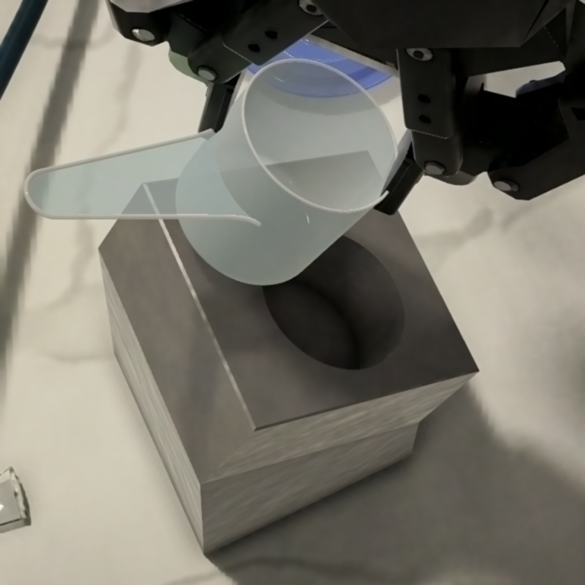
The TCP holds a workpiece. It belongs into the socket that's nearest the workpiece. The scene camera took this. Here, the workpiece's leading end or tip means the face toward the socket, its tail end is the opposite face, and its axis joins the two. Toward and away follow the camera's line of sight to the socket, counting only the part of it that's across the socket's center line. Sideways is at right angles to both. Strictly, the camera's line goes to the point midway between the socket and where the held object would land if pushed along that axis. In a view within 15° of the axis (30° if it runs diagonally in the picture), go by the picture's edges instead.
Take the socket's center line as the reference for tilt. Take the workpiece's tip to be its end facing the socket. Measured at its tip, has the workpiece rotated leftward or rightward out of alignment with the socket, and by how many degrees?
Leftward, 3°
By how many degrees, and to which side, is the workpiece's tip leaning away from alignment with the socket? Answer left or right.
3 degrees, left
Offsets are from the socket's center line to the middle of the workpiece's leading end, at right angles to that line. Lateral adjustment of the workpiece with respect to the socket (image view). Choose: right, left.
Right
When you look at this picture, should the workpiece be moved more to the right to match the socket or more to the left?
right
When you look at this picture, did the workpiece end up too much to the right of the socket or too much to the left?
left
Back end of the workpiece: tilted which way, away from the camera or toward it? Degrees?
Toward the camera, 2°
